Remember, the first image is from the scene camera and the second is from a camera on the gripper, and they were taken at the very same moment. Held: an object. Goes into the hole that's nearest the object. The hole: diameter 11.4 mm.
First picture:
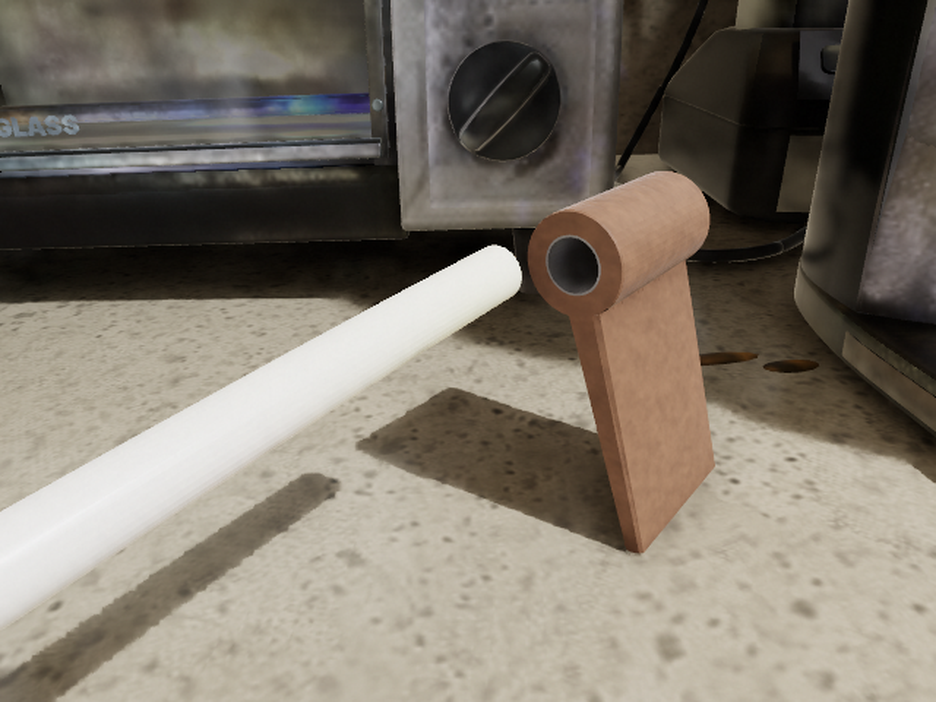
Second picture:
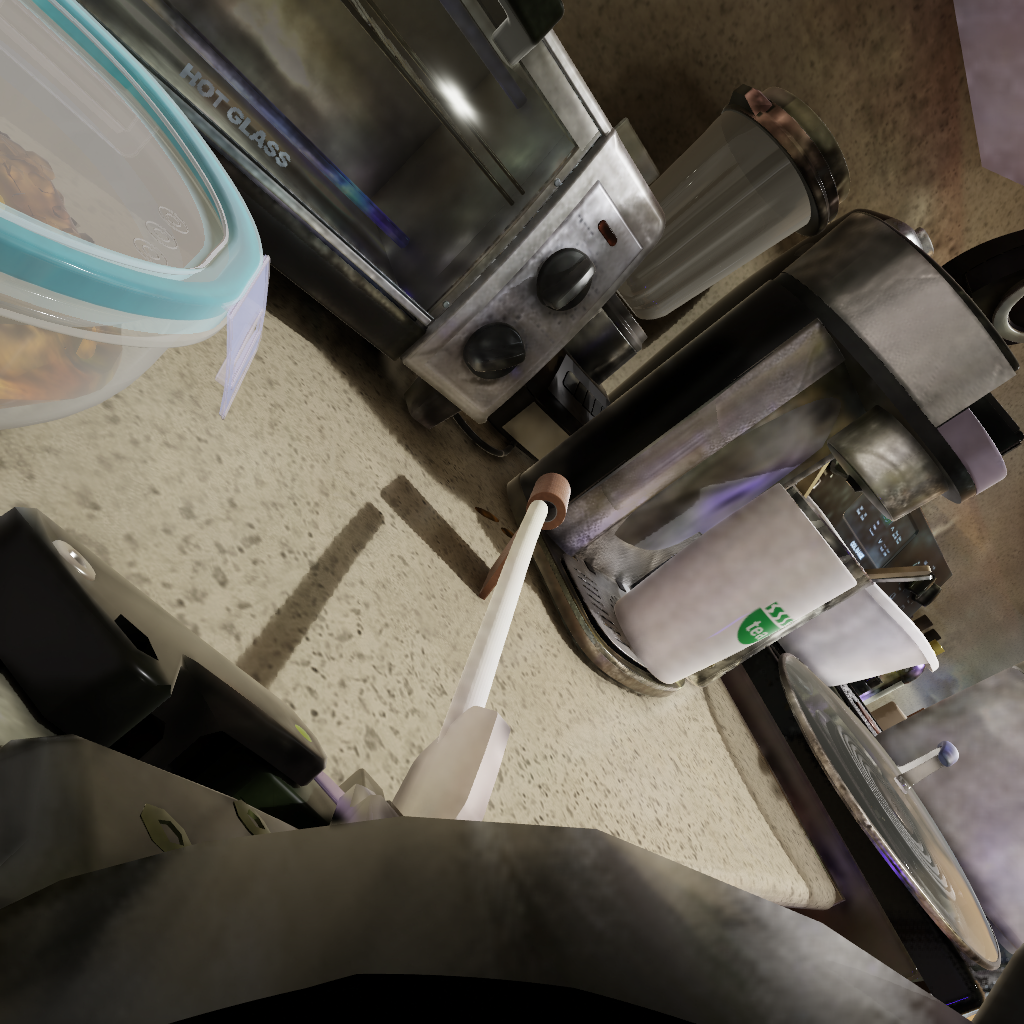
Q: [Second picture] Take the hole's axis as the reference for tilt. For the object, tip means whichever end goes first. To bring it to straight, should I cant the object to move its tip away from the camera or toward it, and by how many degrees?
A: Tip away from the camera, 3°
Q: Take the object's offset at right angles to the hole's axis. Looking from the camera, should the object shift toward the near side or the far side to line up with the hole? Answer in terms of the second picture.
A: Far side
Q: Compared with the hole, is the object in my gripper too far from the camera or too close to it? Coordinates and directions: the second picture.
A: It's too close to the camera.
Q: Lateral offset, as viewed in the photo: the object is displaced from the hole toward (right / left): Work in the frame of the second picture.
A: Left
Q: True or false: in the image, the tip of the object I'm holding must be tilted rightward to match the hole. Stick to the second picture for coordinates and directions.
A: False
